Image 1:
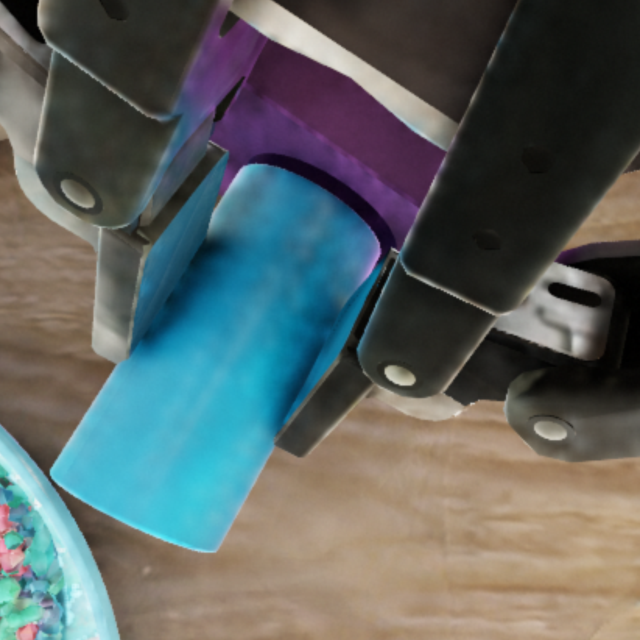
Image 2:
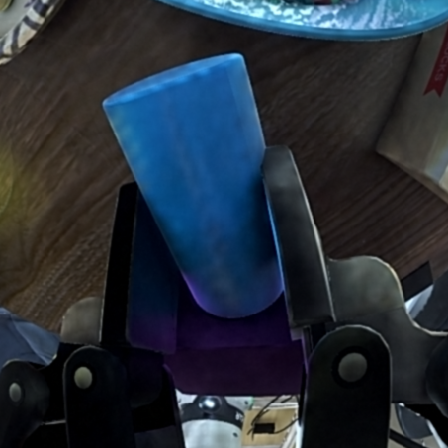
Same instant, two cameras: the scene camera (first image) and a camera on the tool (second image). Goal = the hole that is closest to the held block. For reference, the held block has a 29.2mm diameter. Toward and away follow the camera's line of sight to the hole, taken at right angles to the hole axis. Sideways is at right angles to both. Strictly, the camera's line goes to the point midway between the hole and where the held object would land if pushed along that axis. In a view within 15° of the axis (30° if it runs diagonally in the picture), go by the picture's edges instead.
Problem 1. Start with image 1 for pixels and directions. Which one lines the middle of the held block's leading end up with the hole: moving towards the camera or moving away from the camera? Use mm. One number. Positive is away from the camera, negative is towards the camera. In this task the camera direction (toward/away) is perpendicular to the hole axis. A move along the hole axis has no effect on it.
+2.5
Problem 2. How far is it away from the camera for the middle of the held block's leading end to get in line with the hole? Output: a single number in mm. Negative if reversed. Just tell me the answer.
+2.5
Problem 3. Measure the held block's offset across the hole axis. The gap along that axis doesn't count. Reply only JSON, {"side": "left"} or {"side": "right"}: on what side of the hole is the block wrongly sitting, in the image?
{"side": "left"}
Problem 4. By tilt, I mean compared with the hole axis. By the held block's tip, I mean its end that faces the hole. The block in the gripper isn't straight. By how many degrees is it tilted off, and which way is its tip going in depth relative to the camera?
3°, tip toward the camera
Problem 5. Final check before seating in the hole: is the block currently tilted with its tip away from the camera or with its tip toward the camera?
It is tilted with its tip 3° toward the camera.
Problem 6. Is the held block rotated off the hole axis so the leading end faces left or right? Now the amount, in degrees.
Left, 1 deg
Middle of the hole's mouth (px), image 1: (321, 212)
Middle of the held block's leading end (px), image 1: (311, 214)
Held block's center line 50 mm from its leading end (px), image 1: (167, 459)
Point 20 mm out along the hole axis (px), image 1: (267, 300)
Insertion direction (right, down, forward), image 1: [0.45, -0.85, 0.29]
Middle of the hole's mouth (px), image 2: (236, 277)
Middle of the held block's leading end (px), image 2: (239, 278)
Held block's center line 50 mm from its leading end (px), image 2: (185, 118)
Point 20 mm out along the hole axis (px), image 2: (221, 231)
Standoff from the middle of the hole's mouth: 2.4 mm
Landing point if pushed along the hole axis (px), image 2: (240, 282)
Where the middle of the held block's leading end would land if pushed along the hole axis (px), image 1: (317, 204)
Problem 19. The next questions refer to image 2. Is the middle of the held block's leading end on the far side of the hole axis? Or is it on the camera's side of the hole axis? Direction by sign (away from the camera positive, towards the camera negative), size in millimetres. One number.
-2.8
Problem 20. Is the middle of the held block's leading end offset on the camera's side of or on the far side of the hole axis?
Camera's side
